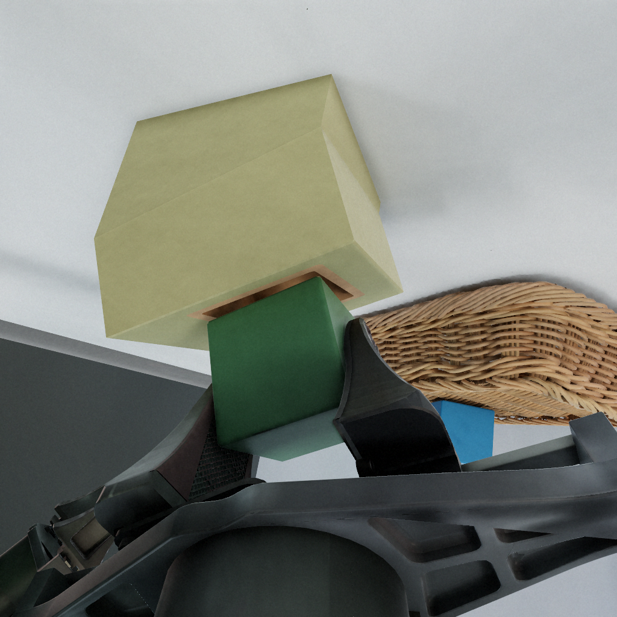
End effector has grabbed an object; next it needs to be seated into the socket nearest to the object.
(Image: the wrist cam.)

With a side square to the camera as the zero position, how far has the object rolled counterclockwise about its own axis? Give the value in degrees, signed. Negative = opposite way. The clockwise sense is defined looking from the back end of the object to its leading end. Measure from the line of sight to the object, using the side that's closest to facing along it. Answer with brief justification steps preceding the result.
Across its leading end, its midline runs from [238, 342] to [341, 300]
Square to the camera, that would run from [230, 334] to [344, 309]
So it's rolled about 20° counterclockwise
Final answer: 20
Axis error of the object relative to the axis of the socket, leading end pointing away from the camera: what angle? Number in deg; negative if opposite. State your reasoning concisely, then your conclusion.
If it were straight, the object would be seen about 76° from end-on
It's seen about 61° from end-on
Its back end leans 76 - 61 = 15° toward the camera, so its leading end points away from the camera
Final answer: 15
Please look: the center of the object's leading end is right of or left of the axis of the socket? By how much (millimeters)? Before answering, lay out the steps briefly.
Leading end at [288, 322], socket at [283, 304]
Gap along the axis ≈ 8.8 mm
Pushed straight in, it lands at [283, 302]
Its miss has a component of 0.5 px right
Scale that way ≈ 2.31 px/mm
Offset = 0.5 / 2.31 = 0.2 mm
Final answer: Right, 0.2 mm
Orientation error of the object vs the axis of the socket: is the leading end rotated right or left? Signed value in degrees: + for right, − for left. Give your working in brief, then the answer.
Leading end at [288, 322]
30 mm back along its center line: [302, 387]
If it were straight, that would be at [304, 391]
The difference has a component of 1.7 px left
At about 2.5 px/mm, that's 1.7 / 2.5 = 0.7 mm
Its back end leans asin(0.7 / 30) = 1° that way, so its leading end points right
Final answer: 1
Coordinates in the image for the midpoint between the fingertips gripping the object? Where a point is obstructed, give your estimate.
[301, 366]
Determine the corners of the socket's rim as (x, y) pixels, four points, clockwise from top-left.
[200, 313], [314, 270], [354, 296], [260, 328]
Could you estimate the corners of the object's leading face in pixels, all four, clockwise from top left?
[205, 321], [319, 272], [359, 322], [264, 359]
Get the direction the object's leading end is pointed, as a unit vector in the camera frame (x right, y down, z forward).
[-0.20, -0.84, 0.49]
